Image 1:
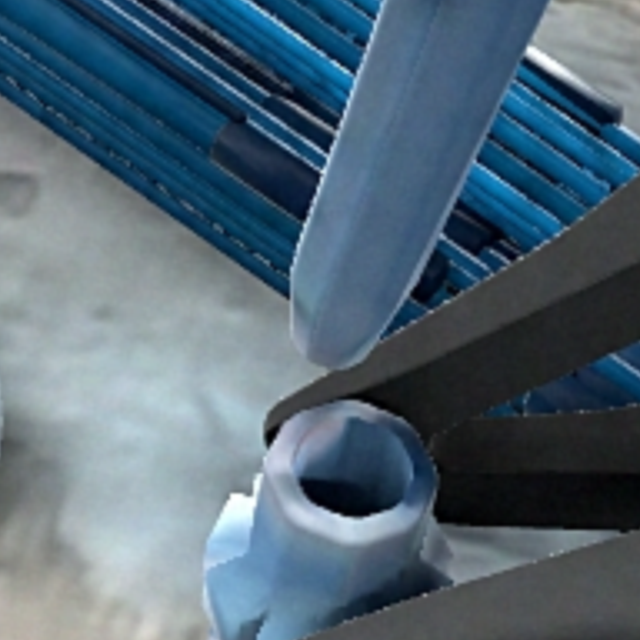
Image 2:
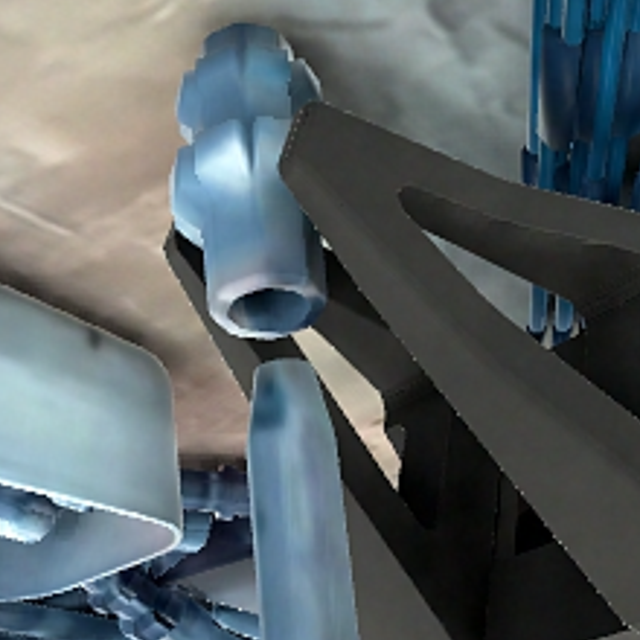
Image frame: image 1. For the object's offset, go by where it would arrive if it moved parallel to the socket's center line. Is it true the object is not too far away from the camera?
No

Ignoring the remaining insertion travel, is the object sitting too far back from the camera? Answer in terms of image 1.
Yes.

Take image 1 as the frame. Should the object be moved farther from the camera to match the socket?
No

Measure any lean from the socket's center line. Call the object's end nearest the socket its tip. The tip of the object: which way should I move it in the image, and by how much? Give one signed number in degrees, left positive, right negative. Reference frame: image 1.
-6°

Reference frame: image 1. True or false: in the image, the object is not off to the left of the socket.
False

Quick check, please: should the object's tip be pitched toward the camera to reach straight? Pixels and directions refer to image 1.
Yes

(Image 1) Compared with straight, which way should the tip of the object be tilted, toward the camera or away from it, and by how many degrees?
Toward the camera, 5°
